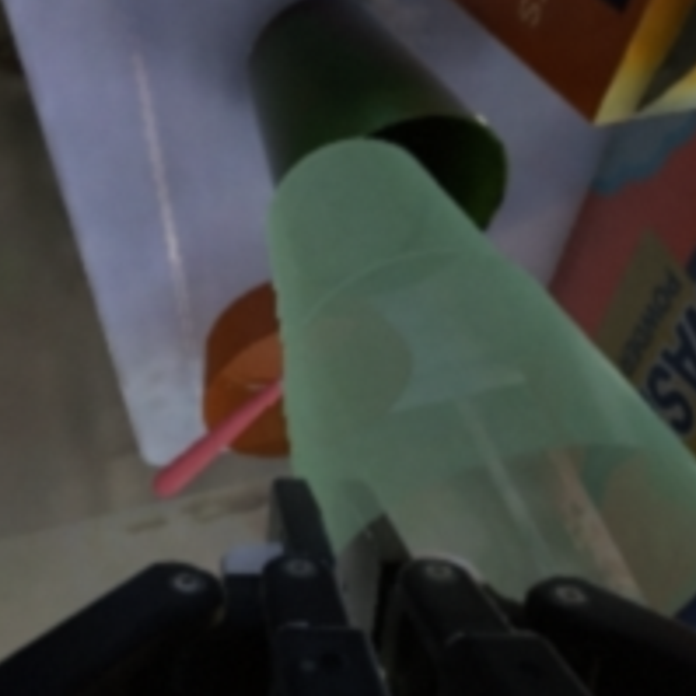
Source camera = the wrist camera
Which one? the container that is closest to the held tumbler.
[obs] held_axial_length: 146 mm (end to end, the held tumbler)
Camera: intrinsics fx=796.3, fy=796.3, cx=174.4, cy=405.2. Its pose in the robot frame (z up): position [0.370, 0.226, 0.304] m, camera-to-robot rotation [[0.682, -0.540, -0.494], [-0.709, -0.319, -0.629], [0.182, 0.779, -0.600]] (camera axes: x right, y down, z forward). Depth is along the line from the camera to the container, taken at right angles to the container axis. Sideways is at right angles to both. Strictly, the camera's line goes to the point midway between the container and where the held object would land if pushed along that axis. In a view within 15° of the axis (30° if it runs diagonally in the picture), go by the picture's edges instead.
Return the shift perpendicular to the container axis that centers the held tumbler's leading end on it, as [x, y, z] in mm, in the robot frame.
[9.0, -22.8, 0.0]

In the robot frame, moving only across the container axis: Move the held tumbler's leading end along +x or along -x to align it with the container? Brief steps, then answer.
Move right ≈ 14.6 mm, along [0.97, -0.26, 0.00]
Move farther from the camera ≈ 19.7 mm, along [-0.26, -0.97, 0.00]
x: 14.6 × 0.97 + 19.7 × -0.26 = 9.0 mm
Final answer: +x

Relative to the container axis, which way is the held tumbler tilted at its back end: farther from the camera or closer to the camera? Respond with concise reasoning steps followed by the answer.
Leading end at [346, 214]
50 mm back along its center line: [386, 301]
If it were straight, that would be at [399, 323]
The difference has a component of 22.5 px closer to the camera
At about 2.16 px/mm, that's 22.5 / 2.16 = 10.4 mm
Its back end leans asin(10.4 / 50) = 12° that way, so its leading end points farther from the camera
Final answer: Closer

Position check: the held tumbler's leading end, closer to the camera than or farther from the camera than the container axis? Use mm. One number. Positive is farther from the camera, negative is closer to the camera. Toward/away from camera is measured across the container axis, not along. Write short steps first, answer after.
Leading end at [346, 214], container at [397, 213]
Gap along the axis ≈ 7.7 mm
Pushed straight in, it lands at [339, 199]
Its miss has a component of 41.3 px closer to the camera
Scale that way ≈ 2.1 px/mm
Offset = 41.3 / 2.1 = 19.7 mm
Final answer: -19.7

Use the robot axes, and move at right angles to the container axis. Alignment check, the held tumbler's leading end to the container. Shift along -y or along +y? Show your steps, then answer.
Move right ≈ 14.6 mm, along [0.97, -0.26, 0.00]
Move farther from the camera ≈ 19.7 mm, along [-0.26, -0.97, 0.00]
y: 14.6 × -0.26 + 19.7 × -0.97 = -22.9 mm
Final answer: -y

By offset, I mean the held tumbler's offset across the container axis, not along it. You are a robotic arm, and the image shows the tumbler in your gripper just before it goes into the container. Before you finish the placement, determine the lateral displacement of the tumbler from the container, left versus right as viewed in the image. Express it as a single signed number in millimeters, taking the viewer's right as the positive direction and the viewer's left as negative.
-14.6 mm

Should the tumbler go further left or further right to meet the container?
right

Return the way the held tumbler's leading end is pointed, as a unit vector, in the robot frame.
[-0.05, -0.20, -0.98]

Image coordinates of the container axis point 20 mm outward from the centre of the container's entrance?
[418, 252]

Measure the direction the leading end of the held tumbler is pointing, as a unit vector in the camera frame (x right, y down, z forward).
[-0.07, -0.67, 0.74]
